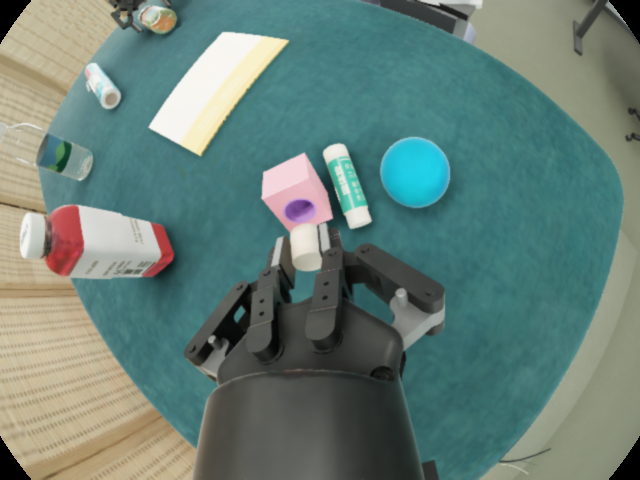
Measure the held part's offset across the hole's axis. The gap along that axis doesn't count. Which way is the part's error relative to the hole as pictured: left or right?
Right

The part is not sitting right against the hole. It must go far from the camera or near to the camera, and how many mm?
Far from the camera, by 4 mm.
